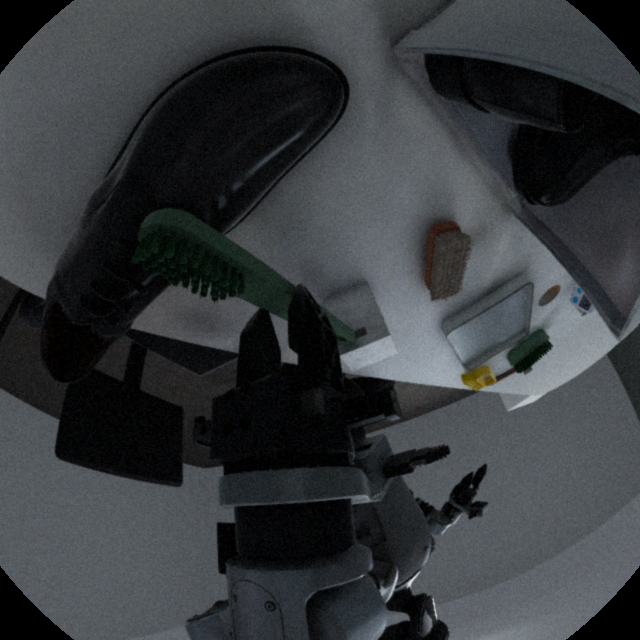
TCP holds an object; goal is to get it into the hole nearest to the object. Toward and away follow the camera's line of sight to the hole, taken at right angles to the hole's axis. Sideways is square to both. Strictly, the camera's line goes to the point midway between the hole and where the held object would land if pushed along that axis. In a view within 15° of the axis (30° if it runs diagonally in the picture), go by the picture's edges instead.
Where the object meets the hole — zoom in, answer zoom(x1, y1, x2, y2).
zoom(310, 290, 410, 390)
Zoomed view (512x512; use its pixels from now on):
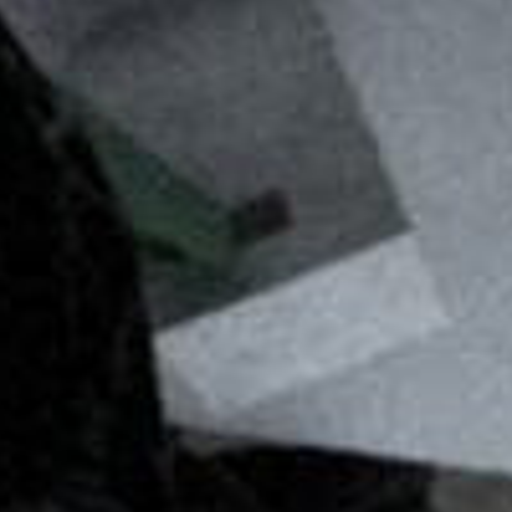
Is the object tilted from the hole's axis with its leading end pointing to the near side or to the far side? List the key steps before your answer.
Leading end at [195, 251]
20 mm back along its center line: [147, 223]
If it were straight, that would be at [157, 197]
The difference has a component of 14.1 px to the near side
At about 4.73 px/mm, that's 14.1 / 4.73 = 3.0 mm
Its tail end leans asin(3.0 / 20) = 9° that way, so its leading end points to the far side
So: far side
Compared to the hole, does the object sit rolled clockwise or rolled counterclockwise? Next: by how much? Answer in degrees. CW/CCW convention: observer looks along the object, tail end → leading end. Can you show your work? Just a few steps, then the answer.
Across its leading end, its midline runs from [194, 231] to [196, 271]
Matched to the hole, that would run from [189, 233] to [202, 270]
So it's rolled about 17° clockwise
So: clockwise, 17 deg
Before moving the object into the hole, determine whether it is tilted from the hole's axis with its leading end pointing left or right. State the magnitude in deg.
right, 11 deg
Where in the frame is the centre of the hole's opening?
[228, 230]
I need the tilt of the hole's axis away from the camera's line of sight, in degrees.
34 deg
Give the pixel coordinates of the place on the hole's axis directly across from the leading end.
[222, 221]
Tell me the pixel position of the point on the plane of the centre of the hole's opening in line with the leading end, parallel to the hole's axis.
[202, 260]
